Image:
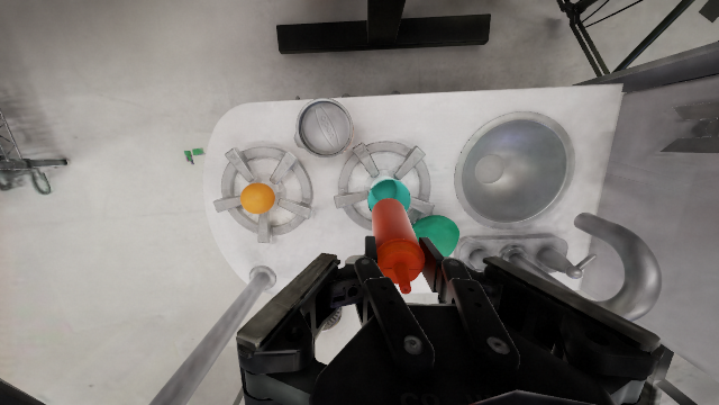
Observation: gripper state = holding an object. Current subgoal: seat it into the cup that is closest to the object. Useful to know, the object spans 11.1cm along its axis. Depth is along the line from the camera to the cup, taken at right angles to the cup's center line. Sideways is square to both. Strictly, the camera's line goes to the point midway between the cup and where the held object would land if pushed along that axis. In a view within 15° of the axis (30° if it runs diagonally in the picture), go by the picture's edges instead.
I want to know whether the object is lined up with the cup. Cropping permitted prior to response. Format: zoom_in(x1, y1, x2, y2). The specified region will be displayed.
zoom_in(320, 150, 480, 310)
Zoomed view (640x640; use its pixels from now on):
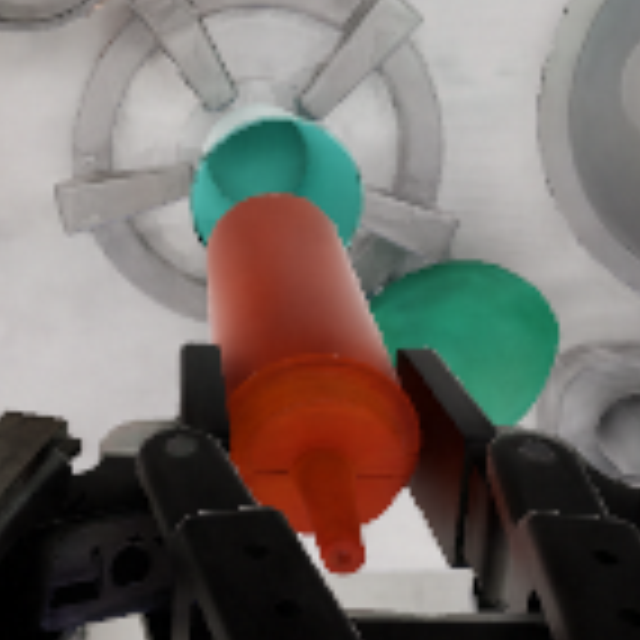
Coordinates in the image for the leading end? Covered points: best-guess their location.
[273, 254]
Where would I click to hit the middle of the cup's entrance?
[276, 201]
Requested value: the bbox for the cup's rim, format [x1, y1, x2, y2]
[193, 120, 360, 280]
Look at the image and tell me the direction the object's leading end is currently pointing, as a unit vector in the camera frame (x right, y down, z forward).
[0.03, -0.34, 0.94]
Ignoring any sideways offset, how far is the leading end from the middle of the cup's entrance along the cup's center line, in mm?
Hard to tell from nearly end-on: roughly 9 to 35 mm. A look from the side would settle it.
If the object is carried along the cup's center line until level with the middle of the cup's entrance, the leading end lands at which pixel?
[265, 233]
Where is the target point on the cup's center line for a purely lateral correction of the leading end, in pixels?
[285, 220]
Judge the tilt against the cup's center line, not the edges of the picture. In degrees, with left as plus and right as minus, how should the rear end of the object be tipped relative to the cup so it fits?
-2.6°
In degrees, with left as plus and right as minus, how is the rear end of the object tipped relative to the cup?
+2.6°
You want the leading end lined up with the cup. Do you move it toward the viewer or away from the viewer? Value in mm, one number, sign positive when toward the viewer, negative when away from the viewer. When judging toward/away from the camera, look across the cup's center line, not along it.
7.5
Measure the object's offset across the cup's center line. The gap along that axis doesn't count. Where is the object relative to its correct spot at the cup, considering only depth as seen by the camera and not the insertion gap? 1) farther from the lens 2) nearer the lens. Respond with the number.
1
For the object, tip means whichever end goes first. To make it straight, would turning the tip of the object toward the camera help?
No
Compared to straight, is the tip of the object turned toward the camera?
Yes
